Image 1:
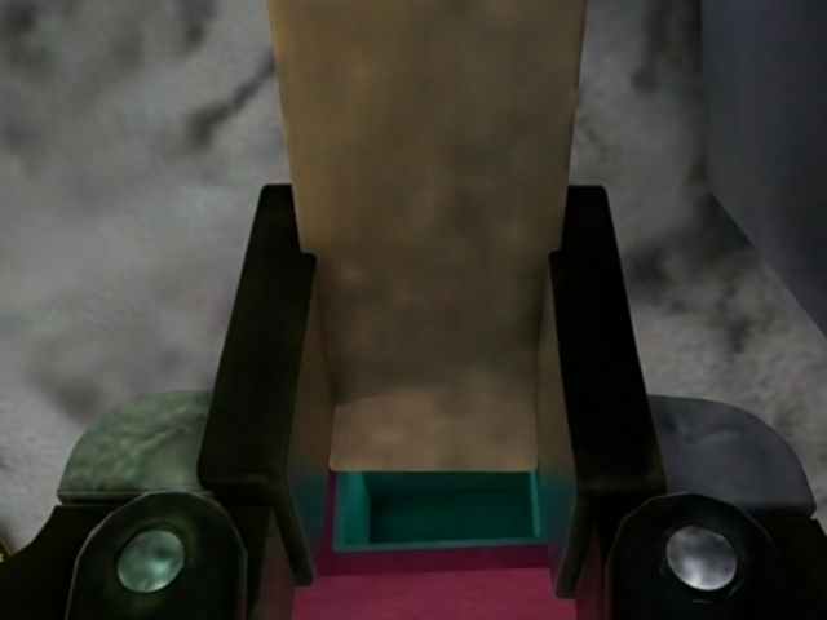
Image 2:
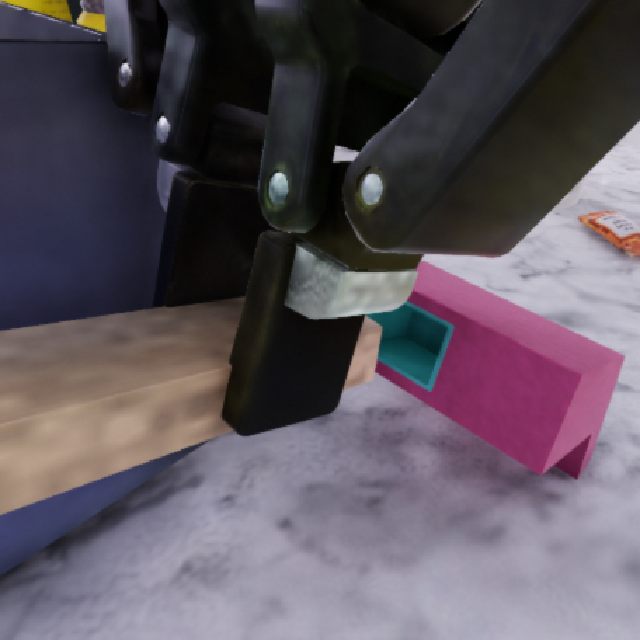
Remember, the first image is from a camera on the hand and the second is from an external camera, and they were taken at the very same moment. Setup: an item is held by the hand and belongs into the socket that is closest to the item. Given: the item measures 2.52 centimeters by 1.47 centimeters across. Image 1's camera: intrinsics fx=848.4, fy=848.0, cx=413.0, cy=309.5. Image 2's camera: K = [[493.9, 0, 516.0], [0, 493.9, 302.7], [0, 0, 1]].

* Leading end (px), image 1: [433, 428]
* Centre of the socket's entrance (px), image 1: [440, 483]
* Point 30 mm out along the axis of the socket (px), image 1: [420, 372]
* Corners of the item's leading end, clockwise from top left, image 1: [340, 387], [527, 387], [536, 473], [330, 473]
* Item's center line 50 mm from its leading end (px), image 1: [428, 57]
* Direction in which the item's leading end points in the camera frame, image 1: [0.02, 0.76, 0.65]
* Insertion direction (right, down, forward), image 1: [0.11, 0.61, 0.78]
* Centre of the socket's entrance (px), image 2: [399, 335]
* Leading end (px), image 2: [345, 330]
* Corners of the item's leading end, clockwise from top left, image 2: [317, 283], [383, 326], [374, 380], [311, 334]
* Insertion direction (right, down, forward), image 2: [0.44, -0.01, 0.90]
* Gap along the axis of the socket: 20.7 mm
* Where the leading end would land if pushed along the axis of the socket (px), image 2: [400, 326]
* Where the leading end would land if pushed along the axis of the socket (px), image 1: [445, 499]
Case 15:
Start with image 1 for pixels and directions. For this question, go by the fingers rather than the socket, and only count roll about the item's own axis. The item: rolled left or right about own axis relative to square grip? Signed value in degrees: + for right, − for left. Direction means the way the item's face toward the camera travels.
0
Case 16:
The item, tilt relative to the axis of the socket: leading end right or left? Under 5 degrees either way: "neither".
Left
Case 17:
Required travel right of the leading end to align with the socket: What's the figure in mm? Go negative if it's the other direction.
-0.3
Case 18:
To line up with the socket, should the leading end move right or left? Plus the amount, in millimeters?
Left, 0.3 mm
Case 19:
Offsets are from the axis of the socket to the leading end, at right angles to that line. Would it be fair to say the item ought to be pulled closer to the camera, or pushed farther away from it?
pushed
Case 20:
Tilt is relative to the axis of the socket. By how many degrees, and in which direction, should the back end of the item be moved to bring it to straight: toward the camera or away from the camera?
11°, toward the camera
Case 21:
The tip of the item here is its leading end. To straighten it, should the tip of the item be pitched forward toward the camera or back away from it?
The tip should be pitched back away from the camera.
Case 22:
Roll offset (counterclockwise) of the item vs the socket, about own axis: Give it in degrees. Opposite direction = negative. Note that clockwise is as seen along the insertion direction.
-1
